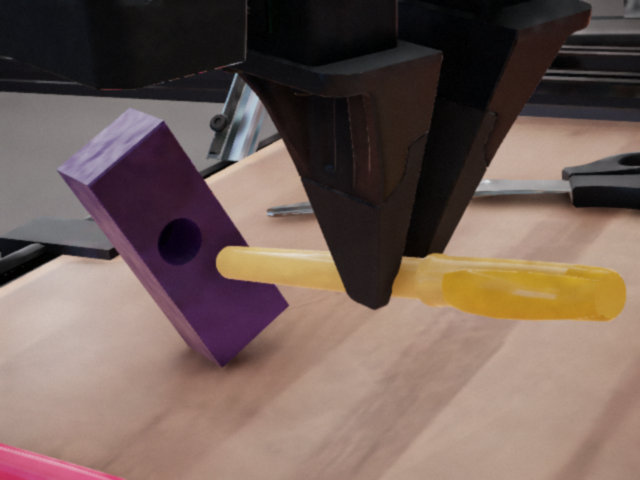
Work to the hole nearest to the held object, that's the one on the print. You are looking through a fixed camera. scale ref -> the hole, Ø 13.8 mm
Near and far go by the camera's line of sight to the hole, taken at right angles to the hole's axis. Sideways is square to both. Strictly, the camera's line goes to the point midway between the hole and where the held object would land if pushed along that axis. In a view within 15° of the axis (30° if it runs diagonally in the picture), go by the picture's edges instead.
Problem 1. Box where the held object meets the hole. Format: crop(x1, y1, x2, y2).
crop(120, 180, 290, 350)
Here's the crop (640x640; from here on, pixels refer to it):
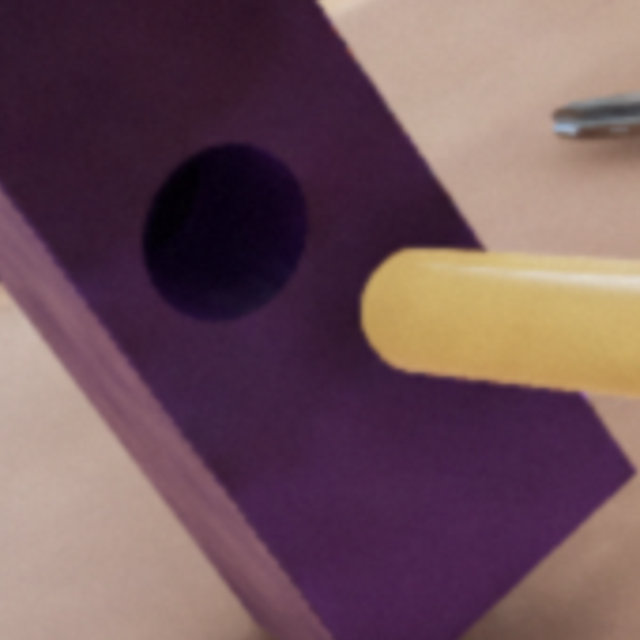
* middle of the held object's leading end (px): (403, 308)
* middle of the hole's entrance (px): (226, 232)
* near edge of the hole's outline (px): (154, 195)
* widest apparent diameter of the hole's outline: 185 px
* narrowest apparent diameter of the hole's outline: 159 px
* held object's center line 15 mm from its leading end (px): (525, 319)
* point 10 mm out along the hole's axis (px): (287, 264)
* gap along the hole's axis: 16.5 mm
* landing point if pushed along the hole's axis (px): (299, 254)
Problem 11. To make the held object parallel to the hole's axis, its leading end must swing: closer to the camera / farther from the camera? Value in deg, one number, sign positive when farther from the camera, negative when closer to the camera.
1
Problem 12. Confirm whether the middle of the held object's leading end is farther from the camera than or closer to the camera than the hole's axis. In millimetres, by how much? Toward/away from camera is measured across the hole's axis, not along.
6.6 mm farther
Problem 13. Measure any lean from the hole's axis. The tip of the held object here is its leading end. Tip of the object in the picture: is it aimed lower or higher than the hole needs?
lower
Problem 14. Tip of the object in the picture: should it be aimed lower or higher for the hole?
higher
